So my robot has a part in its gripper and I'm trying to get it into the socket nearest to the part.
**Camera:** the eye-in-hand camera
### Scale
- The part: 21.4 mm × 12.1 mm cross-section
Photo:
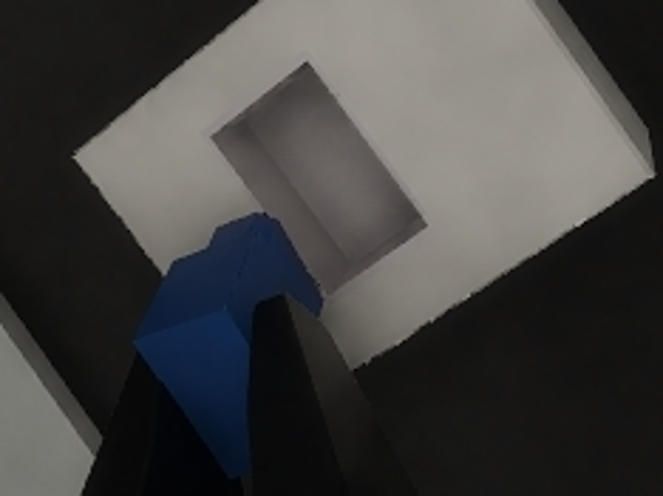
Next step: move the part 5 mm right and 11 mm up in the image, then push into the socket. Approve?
Not yet. Swing the part's tail end 2 degrees left and 17 degrees up in the image, pivoting on its leading end. Twist it 14 degrees counterclockwise, as seen from its tail end. Then make that move, and push it straight in.
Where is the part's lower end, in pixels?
(274, 269)
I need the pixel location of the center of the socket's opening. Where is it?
(318, 181)
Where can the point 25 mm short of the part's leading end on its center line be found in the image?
(229, 389)
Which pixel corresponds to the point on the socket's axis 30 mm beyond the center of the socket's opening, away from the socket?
(255, 236)
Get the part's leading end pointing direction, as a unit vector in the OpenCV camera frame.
[0.18, -0.56, 0.81]
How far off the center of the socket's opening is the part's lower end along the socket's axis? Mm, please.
4 mm
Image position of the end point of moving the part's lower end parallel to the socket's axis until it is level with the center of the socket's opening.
(282, 261)
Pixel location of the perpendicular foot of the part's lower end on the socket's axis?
(310, 187)
